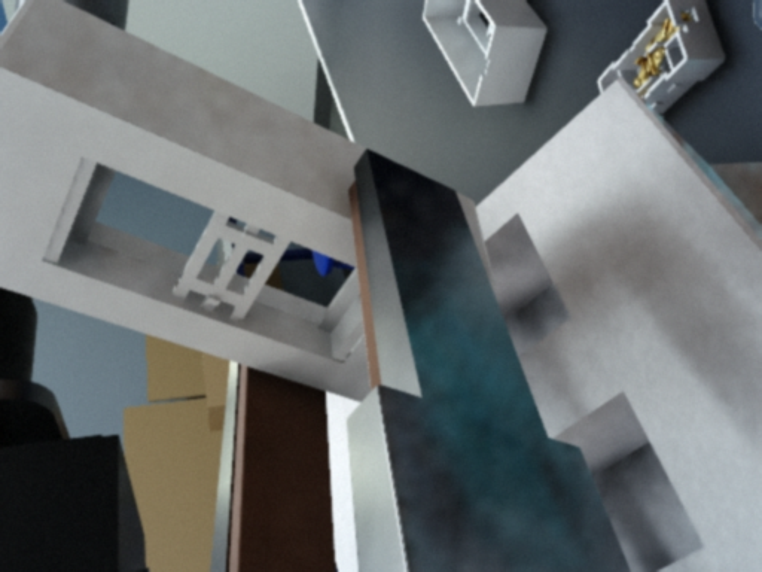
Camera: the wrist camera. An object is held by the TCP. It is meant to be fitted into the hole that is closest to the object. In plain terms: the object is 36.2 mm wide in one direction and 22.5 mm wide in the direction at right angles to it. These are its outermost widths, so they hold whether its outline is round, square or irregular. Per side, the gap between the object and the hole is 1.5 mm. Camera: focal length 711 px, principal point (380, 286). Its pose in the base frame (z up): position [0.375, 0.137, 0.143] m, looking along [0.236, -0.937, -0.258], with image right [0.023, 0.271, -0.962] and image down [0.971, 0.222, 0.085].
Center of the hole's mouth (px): (470, 321)
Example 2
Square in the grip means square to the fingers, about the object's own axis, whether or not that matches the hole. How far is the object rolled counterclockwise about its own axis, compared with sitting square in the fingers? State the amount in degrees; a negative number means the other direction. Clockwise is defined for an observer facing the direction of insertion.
3
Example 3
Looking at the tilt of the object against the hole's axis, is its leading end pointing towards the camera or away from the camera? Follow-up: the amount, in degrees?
19 deg towards
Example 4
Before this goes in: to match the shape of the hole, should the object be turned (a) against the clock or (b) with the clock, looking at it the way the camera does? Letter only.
b
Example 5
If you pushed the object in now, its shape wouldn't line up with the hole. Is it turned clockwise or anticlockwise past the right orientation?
It's turned anticlockwise past it.
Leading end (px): (432, 309)
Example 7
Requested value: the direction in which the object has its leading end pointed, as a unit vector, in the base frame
[0.44, -0.07, -0.89]
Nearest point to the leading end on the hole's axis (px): (426, 304)
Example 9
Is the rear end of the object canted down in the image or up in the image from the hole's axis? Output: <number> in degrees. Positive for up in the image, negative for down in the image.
1
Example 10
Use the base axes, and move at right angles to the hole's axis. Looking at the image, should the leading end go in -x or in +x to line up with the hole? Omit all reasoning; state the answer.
-x
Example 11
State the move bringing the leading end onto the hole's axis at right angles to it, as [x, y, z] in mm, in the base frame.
[-0.6, -1.9, 0.6]
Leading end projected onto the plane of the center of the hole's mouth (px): (476, 326)
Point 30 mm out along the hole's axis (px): (364, 280)
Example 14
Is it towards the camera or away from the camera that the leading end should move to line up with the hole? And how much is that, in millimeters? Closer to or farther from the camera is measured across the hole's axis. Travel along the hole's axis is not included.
2 mm away
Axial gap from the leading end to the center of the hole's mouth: 14 mm
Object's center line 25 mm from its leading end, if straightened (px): (332, 272)
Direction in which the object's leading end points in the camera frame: [0.85, 0.34, 0.40]
